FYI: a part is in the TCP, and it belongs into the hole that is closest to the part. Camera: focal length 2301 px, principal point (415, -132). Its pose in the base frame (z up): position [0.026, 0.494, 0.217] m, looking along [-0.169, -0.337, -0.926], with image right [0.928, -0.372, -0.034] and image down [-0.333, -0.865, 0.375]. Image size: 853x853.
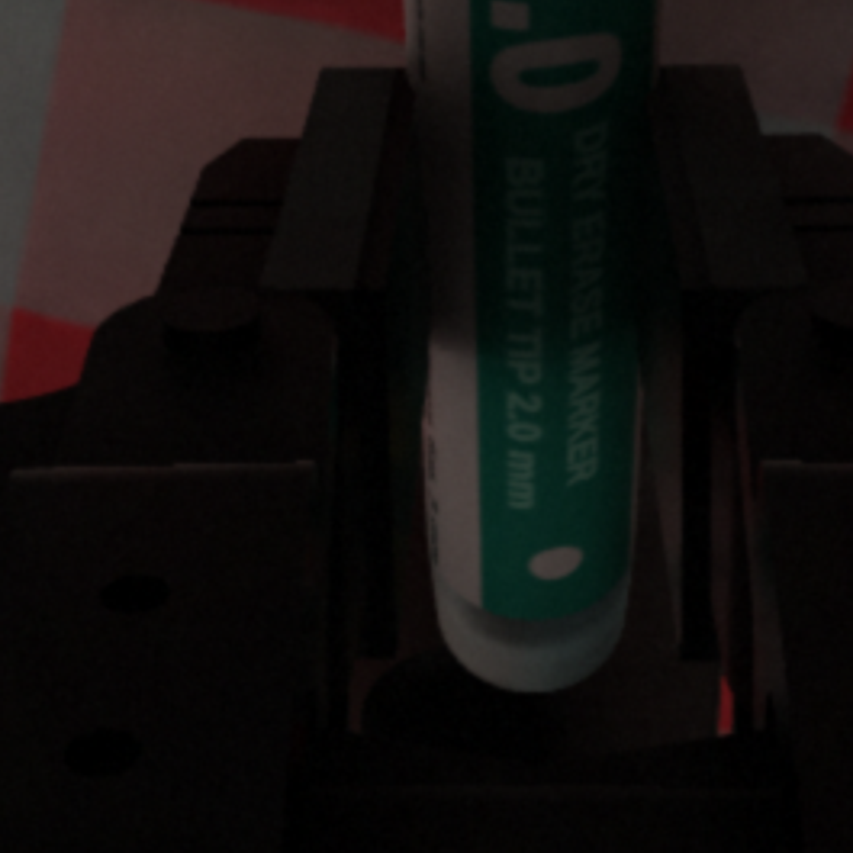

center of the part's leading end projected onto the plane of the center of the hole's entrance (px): (530, 682)

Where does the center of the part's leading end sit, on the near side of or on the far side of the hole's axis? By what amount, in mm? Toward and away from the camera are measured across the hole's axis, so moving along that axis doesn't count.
far side, 4.2 mm
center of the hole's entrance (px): (465, 717)

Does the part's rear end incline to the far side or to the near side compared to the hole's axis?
near side

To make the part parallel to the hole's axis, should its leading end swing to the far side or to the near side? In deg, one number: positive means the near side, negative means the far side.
+17
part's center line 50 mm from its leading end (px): (532, 195)

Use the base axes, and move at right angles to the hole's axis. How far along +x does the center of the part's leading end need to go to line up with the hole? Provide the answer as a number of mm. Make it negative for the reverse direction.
-5.0
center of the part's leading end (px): (530, 616)

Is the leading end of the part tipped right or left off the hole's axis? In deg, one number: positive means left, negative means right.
-1
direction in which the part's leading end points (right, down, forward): [0.03, 0.78, 0.63]
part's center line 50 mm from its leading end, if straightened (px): (537, 71)
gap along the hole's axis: 6.9 mm

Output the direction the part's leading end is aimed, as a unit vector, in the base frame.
[-0.34, -0.90, -0.29]

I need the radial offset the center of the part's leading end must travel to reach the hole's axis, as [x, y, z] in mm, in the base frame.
[-5.0, 1.9, 4.2]
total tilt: 17 degrees
